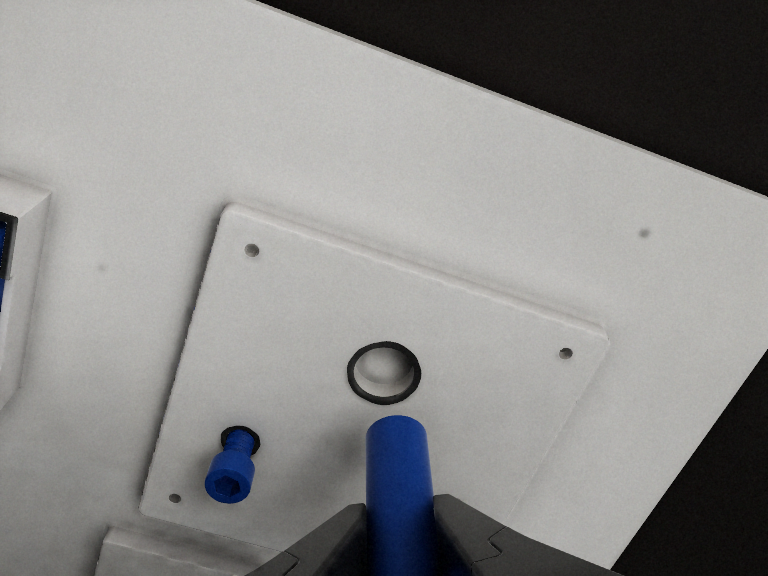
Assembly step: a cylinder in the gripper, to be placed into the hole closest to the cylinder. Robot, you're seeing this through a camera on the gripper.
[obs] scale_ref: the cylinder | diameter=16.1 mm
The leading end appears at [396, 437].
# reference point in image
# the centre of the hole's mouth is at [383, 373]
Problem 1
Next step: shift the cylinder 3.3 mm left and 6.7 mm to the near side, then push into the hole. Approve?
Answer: Not yet. Swing the cylinder's tail end 5 degrees to the near side, pivoting on its leading end. Then make that move, and guide it straight in.
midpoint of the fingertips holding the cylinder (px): [407, 511]
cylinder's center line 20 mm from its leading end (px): [399, 496]
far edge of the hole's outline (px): [384, 398]
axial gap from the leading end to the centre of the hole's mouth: 19.9 mm
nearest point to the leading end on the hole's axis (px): [383, 416]
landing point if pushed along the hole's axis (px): [395, 393]
